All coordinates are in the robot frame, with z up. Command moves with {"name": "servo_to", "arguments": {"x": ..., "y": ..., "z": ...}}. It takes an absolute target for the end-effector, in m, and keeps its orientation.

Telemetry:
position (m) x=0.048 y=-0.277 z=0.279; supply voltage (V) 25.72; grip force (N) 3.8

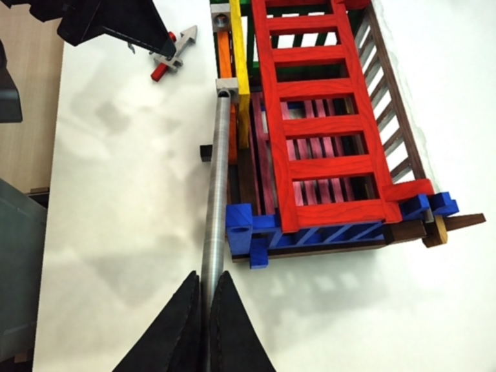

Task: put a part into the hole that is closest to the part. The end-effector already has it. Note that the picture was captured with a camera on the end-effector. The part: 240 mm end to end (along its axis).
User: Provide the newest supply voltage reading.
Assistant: 25.72 V

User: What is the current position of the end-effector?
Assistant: x=0.048 y=-0.277 z=0.279
